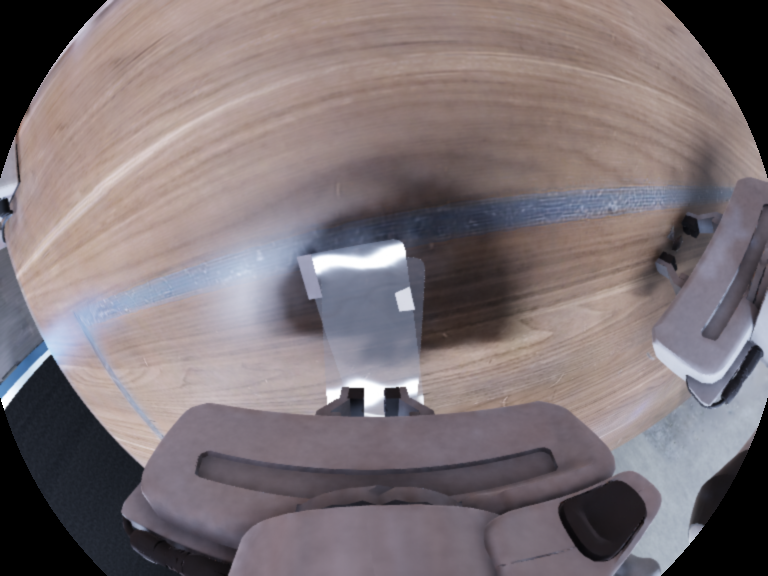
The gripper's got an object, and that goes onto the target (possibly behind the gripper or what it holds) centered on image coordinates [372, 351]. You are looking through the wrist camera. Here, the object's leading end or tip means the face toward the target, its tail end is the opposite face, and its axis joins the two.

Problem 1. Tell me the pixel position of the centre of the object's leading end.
[371, 376]
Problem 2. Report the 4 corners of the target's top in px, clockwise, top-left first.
[296, 256], [403, 237], [425, 411], [352, 420]
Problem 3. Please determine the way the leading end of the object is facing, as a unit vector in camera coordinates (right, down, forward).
[-0.04, -0.18, 0.98]
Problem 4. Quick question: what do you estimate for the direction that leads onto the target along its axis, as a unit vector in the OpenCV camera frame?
[-0.03, -0.43, 0.90]
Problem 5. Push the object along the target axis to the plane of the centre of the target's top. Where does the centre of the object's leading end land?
[372, 355]
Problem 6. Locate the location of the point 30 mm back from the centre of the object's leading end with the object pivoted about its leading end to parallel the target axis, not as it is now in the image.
[372, 412]
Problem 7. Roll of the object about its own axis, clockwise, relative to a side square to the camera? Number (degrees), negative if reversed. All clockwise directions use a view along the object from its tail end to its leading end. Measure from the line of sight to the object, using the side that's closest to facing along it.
1
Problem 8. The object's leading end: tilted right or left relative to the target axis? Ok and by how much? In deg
0 degrees
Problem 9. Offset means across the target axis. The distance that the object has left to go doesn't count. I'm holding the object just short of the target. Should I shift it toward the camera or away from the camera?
I should shift it toward the camera.
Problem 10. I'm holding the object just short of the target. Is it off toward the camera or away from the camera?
It's off away from the camera.
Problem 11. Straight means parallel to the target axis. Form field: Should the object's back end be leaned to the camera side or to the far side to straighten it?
The back end should be leaned 15° to the far side.
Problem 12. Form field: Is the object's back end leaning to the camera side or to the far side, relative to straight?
The back end leans 15° to the camera side.
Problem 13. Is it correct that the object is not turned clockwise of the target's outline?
No
